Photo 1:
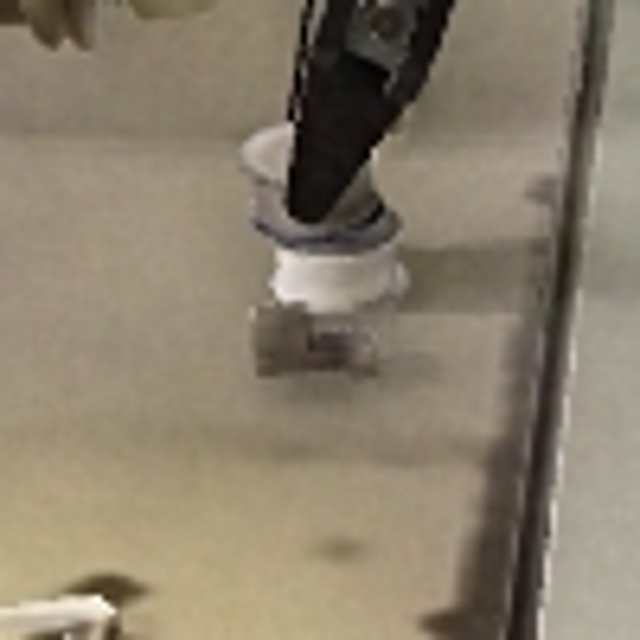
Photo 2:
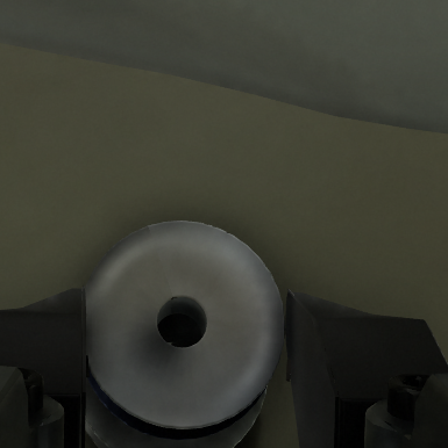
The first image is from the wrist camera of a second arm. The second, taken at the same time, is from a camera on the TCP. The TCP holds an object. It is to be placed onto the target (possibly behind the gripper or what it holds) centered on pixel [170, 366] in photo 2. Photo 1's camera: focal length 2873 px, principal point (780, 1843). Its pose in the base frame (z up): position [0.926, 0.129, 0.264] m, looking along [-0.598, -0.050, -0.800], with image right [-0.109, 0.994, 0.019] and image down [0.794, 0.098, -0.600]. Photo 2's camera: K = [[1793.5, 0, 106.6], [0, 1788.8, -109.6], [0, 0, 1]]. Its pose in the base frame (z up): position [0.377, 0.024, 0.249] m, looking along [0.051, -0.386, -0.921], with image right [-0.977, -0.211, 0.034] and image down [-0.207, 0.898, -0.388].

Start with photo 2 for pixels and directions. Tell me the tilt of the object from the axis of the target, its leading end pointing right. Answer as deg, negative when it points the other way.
+1

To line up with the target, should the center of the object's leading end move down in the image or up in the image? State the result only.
Down

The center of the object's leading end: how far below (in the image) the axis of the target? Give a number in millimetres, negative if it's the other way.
-3

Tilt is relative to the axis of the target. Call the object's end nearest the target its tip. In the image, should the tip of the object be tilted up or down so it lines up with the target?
up

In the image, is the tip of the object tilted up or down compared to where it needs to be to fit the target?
down

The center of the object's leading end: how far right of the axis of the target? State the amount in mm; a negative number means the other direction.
+1

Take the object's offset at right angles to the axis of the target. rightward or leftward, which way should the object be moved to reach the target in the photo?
leftward
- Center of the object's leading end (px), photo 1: (315, 212)
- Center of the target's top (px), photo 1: (334, 225)
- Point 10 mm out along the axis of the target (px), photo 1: (328, 168)
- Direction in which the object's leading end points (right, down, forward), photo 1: [0.01, 0.58, 0.82]
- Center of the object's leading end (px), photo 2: (178, 338)
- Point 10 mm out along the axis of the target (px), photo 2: (175, 355)
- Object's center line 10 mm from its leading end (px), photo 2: (181, 322)
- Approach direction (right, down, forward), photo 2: [-0.03, 0.39, 0.92]
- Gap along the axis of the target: 2 mm
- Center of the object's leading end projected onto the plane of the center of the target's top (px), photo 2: (176, 340)
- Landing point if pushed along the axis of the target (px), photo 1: (316, 223)

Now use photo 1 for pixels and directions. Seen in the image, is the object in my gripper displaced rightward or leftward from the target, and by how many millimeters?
Leftward, 3 mm

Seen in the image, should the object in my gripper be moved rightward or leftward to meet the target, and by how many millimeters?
Rightward, 3 mm
